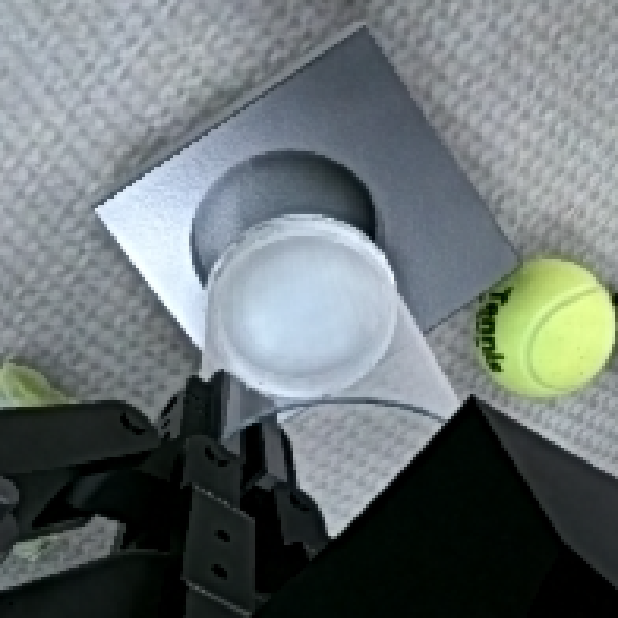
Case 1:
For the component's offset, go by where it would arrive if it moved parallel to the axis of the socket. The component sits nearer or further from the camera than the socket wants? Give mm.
Further, 23 mm.
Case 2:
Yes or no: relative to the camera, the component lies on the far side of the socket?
Yes
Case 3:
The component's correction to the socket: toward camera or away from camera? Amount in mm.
Toward camera, 23 mm.
